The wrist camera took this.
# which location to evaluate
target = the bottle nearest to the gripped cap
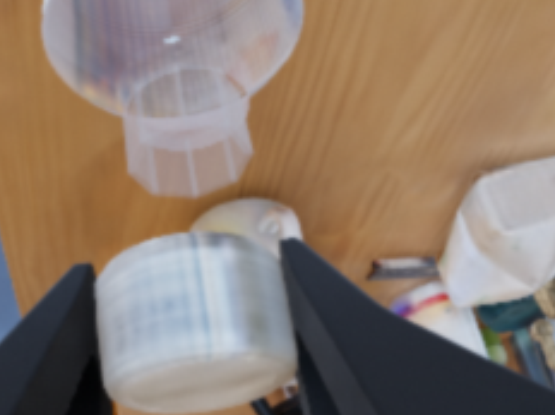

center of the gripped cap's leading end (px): (186, 272)
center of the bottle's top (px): (190, 163)
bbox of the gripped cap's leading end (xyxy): [101, 227, 272, 309]
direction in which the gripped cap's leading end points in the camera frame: [-0.14, -0.75, 0.64]
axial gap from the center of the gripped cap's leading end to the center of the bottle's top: 29.4 mm
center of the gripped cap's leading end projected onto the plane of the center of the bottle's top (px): (166, 129)
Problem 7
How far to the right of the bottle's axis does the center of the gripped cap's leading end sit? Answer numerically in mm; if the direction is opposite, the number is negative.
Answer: -3.6
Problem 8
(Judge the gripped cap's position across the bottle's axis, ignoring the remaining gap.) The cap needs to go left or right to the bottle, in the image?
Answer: Right
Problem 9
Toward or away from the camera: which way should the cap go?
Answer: Away from the camera
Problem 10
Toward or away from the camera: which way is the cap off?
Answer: Toward the camera
